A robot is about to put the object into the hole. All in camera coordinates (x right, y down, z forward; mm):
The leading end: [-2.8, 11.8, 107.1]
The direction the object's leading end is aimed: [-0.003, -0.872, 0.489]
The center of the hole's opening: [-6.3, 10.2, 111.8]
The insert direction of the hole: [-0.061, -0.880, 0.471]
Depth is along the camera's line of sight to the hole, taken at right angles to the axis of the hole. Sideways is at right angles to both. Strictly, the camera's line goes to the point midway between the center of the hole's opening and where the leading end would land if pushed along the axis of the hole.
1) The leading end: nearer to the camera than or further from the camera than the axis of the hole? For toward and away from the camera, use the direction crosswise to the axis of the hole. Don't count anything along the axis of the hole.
nearer
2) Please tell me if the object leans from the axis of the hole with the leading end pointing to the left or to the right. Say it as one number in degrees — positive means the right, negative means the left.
+3
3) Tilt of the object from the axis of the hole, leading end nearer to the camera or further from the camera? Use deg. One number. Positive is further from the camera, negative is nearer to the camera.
+1
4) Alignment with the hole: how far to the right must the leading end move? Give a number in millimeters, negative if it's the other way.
-3.1
